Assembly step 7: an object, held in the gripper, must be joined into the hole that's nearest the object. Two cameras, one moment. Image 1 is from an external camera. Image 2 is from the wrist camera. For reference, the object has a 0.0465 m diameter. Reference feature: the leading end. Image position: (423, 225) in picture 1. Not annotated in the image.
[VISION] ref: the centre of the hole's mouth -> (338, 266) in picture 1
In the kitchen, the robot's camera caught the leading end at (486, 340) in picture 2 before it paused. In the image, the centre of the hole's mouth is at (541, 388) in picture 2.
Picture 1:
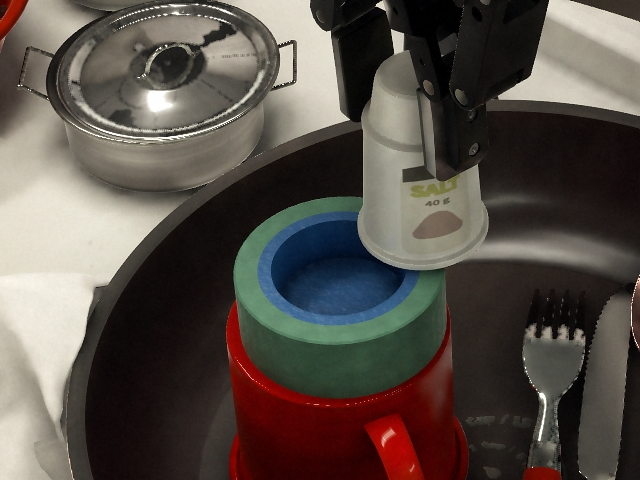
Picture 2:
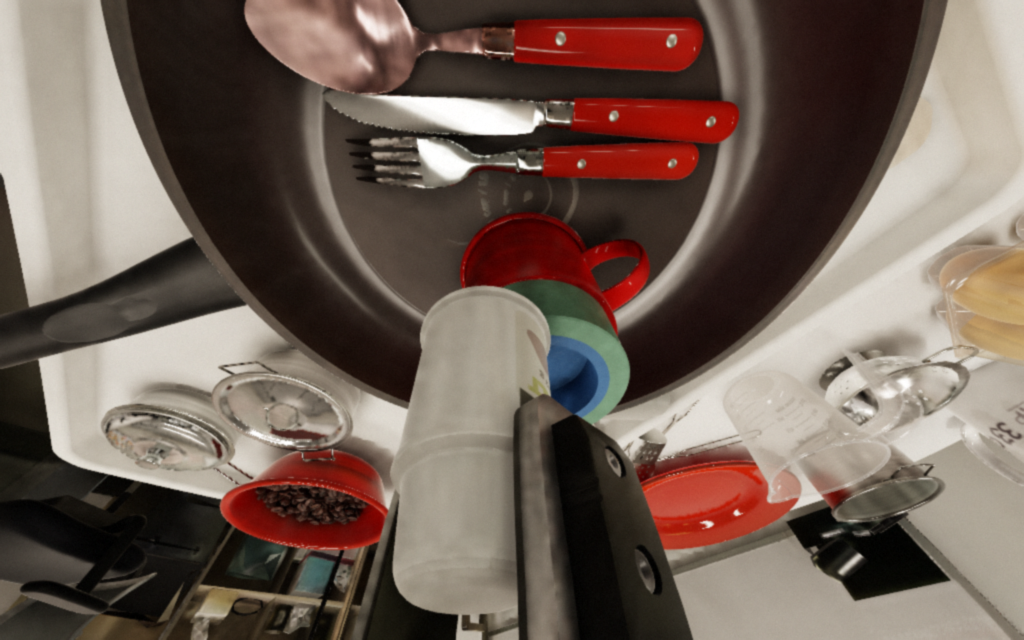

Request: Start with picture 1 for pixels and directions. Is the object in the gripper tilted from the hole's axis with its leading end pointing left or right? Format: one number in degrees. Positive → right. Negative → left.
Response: 0
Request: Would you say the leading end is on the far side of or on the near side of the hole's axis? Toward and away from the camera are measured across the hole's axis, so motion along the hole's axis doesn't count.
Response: far side
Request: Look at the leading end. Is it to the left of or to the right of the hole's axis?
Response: right
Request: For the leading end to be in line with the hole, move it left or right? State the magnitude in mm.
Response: left, 31 mm
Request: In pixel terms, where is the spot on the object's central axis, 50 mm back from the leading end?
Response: (418, 118)
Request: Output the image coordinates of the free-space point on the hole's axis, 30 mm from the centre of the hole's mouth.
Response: (333, 203)
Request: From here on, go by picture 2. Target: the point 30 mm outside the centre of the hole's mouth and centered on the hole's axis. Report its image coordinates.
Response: (550, 455)
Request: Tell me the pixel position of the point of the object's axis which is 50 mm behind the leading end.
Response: (477, 478)
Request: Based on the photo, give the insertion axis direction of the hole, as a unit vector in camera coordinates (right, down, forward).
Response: [-0.03, -0.58, 0.82]
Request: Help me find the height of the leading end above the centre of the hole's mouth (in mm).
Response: 1 mm
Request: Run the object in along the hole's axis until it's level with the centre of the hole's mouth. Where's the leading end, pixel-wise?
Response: (486, 338)
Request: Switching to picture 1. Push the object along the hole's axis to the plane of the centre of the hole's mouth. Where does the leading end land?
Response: (423, 228)
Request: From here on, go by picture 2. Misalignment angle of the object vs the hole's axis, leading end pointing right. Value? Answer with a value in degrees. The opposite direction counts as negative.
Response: 0
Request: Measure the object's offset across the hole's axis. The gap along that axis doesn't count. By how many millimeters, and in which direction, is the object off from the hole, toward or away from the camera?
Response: 28 mm toward the camera
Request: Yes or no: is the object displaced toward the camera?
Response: Yes
